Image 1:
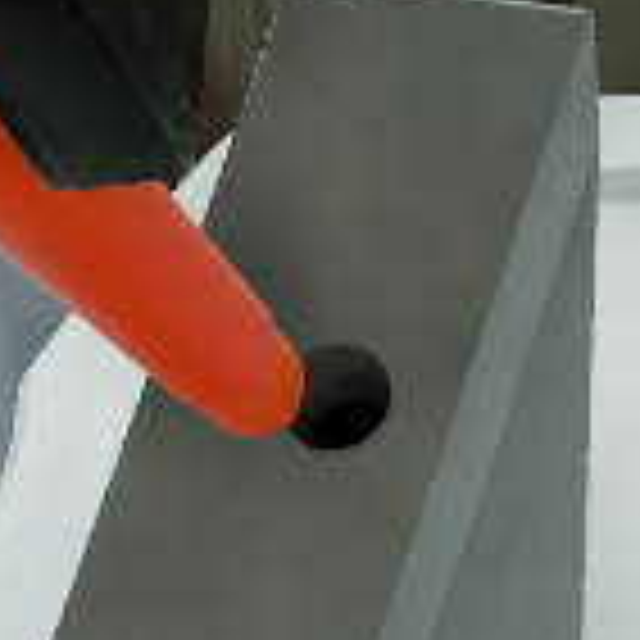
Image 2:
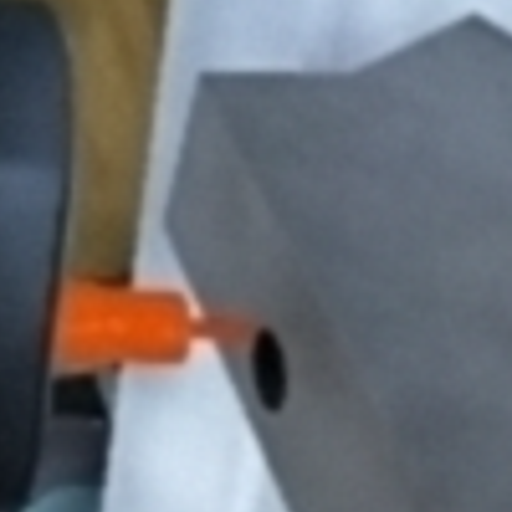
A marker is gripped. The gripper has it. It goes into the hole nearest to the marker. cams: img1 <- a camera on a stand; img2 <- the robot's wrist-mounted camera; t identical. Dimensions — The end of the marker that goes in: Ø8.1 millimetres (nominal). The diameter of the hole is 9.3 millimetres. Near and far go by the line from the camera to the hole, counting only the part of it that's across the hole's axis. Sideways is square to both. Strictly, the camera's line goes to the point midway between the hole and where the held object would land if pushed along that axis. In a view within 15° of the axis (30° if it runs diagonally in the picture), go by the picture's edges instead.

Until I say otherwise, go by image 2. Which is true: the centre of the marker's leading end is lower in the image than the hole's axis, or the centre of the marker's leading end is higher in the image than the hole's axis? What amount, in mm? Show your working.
Leading end at (255, 332), hole at (268, 370)
Gap along the axis ≈ 1.2 mm
Pushed straight in, it lands at (265, 332)
Its miss has a component of 38.4 px up in the image
Scale that way ≈ 9.08 px/mm
Offset = 38.4 / 9.08 = 4.2 mm
Answer: higher, 4.2 mm
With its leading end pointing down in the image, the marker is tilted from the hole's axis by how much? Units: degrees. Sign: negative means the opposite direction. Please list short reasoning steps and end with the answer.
Leading end at (255, 332)
20 mm back along its center line: (94, 323)
If it were straight, that would be at (95, 338)
The difference has a component of 15.4 px up in the image
At about 9.19 px/mm, that's 15.4 / 9.19 = 1.7 mm
Its back end leans asin(1.7 / 20) = 5° that way, so its leading end points down in the image
Answer: 5
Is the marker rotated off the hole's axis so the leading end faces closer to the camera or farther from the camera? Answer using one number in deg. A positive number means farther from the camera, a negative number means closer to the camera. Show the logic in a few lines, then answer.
If it were straight, the marker would be seen about 66° from end-on
It's seen about 68° from end-on
Its back end leans 68 - 66 = 2° farther from the camera, so its leading end points closer to the camera
Answer: -2
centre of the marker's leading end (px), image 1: (284, 416)
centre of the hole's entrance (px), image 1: (333, 396)
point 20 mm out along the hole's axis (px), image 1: (288, 306)
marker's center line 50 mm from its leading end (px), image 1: (62, 193)
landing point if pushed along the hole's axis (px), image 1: (287, 420)
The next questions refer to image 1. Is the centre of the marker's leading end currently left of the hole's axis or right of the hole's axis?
left
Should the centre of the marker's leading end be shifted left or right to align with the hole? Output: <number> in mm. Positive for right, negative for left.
4.2
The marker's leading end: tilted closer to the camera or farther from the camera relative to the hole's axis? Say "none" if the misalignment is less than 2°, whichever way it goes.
none
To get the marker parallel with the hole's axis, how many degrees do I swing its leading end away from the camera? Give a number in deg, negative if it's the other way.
-1
